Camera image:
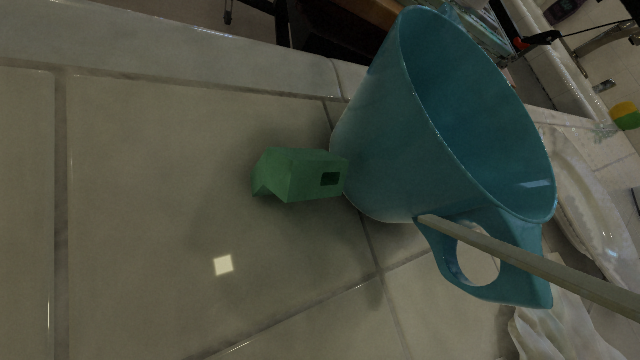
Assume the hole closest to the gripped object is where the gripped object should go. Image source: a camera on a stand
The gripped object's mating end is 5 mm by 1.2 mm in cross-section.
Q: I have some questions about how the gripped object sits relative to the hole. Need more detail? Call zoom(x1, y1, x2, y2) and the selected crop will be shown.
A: zoom(260, 20, 590, 350)
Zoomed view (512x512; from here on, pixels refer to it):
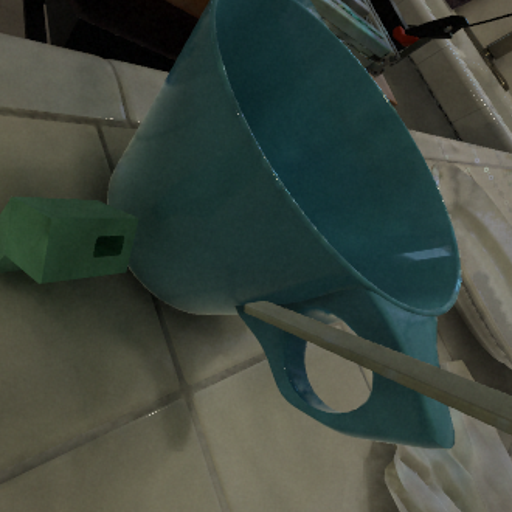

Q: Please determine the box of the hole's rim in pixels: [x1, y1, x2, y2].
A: [92, 235, 125, 257]

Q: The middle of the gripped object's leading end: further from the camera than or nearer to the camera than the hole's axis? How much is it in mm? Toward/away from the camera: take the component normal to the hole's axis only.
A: 0.5 mm further

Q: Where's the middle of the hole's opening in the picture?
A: [109, 246]

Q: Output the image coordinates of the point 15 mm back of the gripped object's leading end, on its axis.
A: [339, 342]

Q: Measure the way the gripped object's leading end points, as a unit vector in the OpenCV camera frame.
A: [-0.28, -0.15, 0.95]

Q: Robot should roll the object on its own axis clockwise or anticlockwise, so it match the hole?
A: clockwise

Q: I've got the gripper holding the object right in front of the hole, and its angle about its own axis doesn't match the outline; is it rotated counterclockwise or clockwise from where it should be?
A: It's rotated 8.9° counterclockwise from where it should be.

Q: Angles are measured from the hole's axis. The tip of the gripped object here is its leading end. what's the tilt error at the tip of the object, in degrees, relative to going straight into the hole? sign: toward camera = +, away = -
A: -25.9°

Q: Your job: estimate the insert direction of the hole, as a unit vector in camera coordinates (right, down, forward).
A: [-0.61, -0.36, 0.71]

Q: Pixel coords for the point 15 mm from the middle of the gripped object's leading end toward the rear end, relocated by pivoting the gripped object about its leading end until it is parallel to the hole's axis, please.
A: [357, 358]

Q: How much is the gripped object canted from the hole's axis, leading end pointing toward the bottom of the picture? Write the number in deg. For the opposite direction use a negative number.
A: +2.2

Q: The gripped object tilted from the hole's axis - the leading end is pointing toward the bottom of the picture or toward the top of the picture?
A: Down

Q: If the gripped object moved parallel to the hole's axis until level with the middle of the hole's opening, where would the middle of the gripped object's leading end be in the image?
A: [116, 235]

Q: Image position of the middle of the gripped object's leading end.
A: [254, 305]
